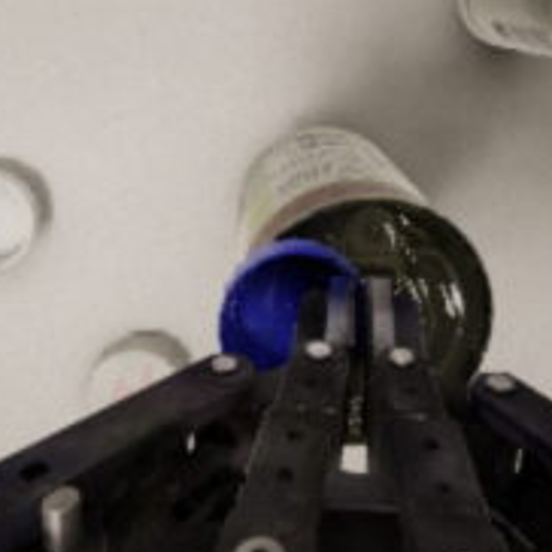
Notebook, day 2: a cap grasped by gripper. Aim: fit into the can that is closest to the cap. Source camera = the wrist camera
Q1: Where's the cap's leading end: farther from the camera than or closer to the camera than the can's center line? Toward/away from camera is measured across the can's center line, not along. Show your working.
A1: Leading end at (292, 305), can at (367, 325)
Gap along the axis ≈ 1.6 mm
Pushed straight in, it lands at (292, 302)
Its miss has a component of 45.2 px closer to the camera
Scale that way ≈ 3.33 px/mm
Offset = 45.2 / 3.33 = 13.6 mm
=> closer

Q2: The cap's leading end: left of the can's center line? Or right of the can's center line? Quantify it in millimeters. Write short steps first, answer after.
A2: Leading end at (292, 305), can at (367, 325)
Gap along the axis ≈ 1.6 mm
Pushed straight in, it lands at (292, 302)
Its miss has a component of 65.0 px left
Scale that way ≈ 3.62 px/mm
Offset = 65.0 / 3.62 = 18.0 mm
=> 18.0 mm left
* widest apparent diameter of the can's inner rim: 260 px
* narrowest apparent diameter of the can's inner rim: 235 px
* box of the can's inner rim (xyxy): [235, 200, 490, 442]
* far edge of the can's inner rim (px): (398, 435)
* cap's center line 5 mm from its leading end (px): (294, 313)
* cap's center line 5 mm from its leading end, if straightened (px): (294, 313)
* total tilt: 0°
